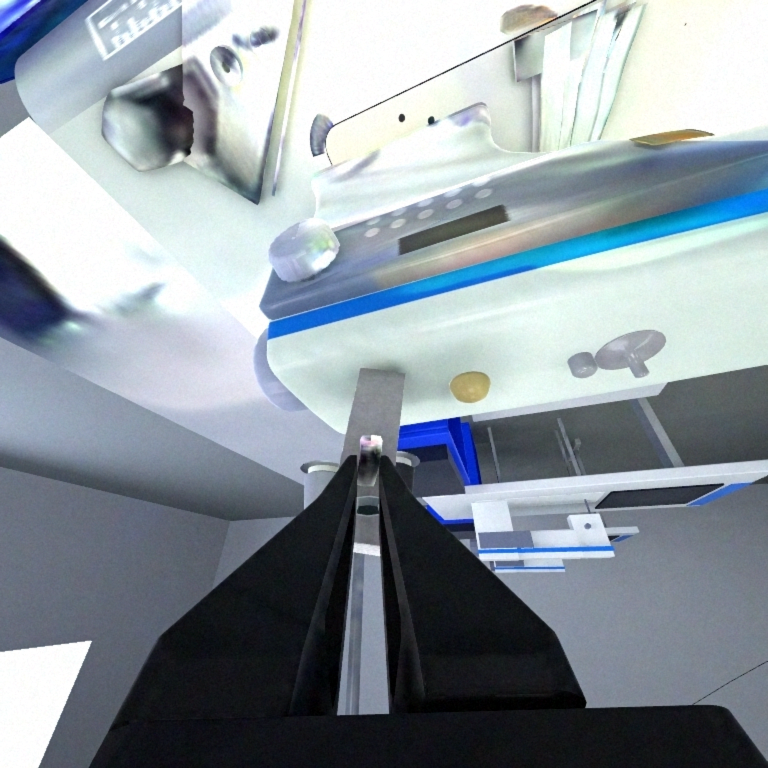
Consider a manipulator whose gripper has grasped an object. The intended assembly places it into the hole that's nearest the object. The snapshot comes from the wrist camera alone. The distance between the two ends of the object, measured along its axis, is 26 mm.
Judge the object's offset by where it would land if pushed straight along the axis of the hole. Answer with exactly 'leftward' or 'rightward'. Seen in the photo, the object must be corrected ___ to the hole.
rightward
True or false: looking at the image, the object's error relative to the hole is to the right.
False
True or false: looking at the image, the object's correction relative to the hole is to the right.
True
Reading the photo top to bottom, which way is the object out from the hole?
Toward the top
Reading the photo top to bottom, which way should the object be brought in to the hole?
Toward the bottom
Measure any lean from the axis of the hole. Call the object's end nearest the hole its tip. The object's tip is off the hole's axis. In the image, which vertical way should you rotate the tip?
Up
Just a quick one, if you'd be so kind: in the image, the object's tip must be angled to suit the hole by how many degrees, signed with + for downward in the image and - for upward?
-14°
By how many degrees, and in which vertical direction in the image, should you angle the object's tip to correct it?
14° up
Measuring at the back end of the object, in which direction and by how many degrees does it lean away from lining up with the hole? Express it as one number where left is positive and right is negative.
-3°
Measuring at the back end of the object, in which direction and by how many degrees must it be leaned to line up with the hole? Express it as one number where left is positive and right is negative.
+3°
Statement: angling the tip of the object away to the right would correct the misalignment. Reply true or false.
true
